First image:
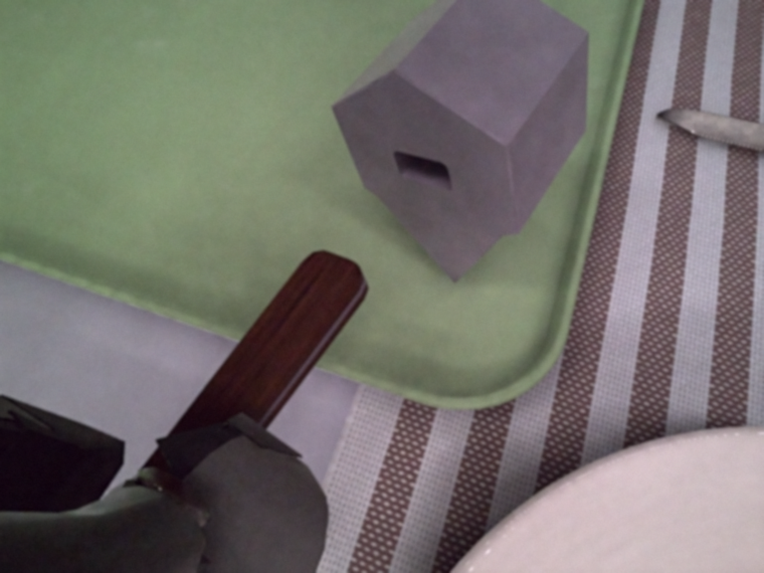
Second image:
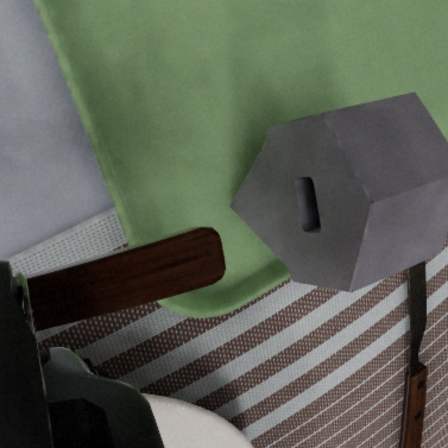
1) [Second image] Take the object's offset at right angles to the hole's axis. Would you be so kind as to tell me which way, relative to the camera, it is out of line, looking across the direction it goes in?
Toward the camera
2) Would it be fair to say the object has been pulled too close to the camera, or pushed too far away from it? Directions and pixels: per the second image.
pulled
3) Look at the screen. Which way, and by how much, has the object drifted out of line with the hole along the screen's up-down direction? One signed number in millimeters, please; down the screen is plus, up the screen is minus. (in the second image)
+5.4 mm
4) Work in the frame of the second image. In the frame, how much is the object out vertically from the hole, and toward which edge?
5.4 mm, toward the bottom edge
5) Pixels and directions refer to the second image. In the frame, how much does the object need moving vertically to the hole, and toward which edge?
5.4 mm, toward the top edge
